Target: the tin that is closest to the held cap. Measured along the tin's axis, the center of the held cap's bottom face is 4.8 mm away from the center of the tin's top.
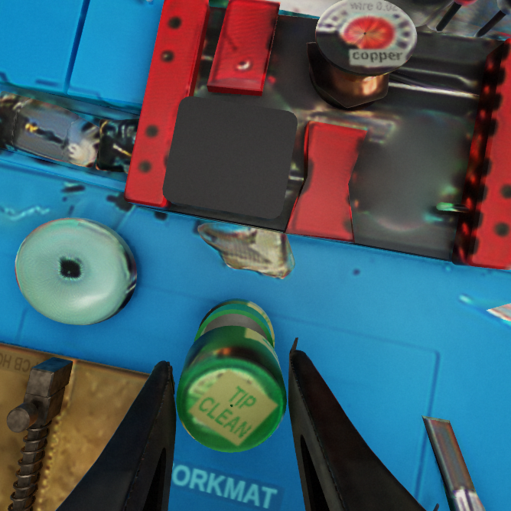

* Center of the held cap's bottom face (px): [231, 371]
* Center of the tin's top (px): [233, 350]
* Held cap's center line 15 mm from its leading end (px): [231, 400]
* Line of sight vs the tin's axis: 15 degrees
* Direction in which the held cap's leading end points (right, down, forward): [-0.02, -0.11, 0.99]
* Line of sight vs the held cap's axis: 29 degrees
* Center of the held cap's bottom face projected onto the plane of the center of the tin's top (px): [232, 367]

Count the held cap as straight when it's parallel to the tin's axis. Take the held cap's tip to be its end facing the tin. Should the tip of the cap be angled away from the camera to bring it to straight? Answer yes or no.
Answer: yes

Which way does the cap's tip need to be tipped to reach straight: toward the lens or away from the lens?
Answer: Away from the lens, by 10°.

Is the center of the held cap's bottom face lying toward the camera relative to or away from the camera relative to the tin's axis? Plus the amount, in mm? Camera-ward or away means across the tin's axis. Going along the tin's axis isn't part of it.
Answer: Away, 5.1 mm

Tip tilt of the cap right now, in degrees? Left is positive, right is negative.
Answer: +6°

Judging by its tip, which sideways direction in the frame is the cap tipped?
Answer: Left
